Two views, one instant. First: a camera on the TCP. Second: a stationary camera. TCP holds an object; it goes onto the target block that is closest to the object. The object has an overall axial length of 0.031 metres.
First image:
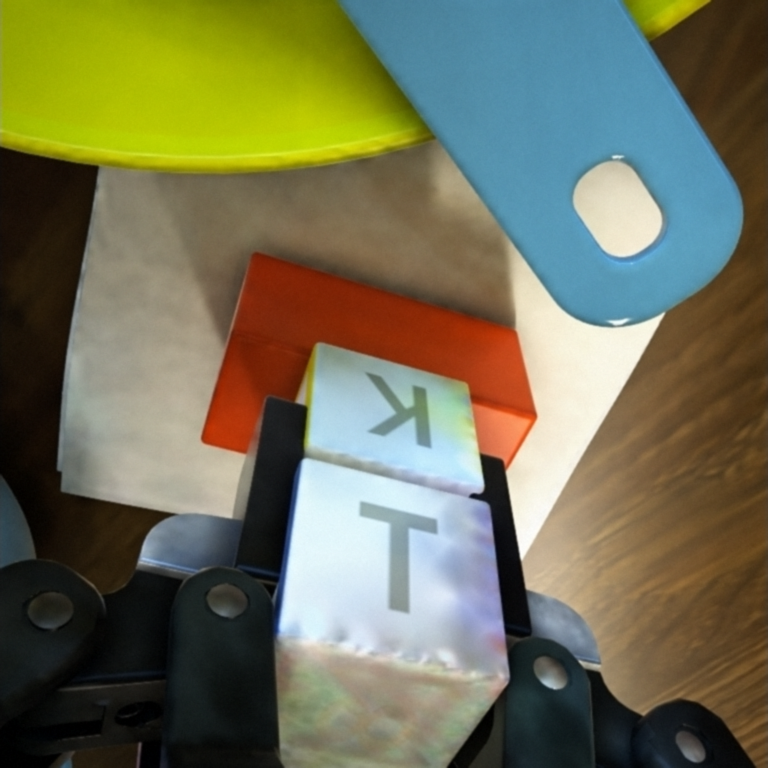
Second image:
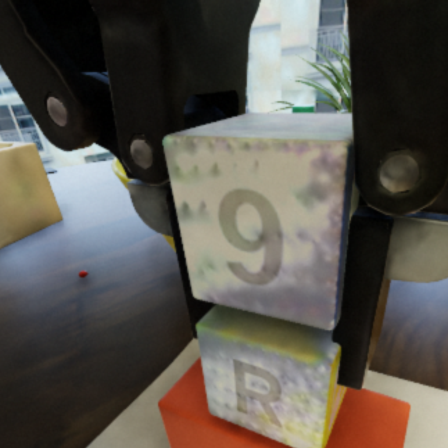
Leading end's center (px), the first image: (368, 542)
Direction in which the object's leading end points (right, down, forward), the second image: [0.04, 0.83, 0.56]
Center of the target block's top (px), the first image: (369, 529)
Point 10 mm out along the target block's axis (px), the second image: (287, 262)
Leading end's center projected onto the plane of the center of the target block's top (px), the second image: (286, 297)
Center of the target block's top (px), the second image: (286, 302)
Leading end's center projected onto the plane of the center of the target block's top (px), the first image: (368, 519)
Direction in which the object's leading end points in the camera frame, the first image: [0.01, -0.60, 0.80]
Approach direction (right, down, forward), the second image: [0.02, 0.83, 0.56]
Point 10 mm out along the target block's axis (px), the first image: (368, 577)
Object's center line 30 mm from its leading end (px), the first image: (361, 717)
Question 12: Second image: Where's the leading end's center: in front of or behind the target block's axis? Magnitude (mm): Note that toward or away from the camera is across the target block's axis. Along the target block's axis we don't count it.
Behind, 2.3 mm
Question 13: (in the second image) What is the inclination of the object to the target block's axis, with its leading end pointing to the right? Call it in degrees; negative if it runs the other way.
1
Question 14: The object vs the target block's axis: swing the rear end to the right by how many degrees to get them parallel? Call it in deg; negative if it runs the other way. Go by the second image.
1
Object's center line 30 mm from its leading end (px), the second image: (285, 127)
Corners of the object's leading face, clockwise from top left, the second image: (191, 300), (256, 241), (369, 260), (333, 335)
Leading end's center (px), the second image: (286, 278)
